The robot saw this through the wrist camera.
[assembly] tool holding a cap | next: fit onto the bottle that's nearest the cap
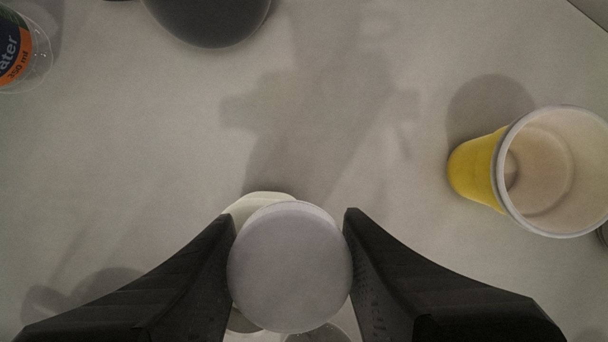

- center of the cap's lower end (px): [290, 255]
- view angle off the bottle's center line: 21 degrees
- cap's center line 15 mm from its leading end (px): [290, 271]
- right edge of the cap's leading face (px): [345, 264]
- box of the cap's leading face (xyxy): [234, 199, 346, 308]
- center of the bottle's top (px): [246, 292]
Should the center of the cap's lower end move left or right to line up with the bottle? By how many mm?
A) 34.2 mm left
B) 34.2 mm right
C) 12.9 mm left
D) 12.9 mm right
C
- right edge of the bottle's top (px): [292, 299]
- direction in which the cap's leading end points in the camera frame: [-0.03, -0.07, 1.00]
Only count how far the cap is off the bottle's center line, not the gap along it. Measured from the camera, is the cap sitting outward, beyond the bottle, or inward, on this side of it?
Inward
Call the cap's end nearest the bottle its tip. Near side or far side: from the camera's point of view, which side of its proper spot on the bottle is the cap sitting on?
Near side
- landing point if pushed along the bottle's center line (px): [290, 251]
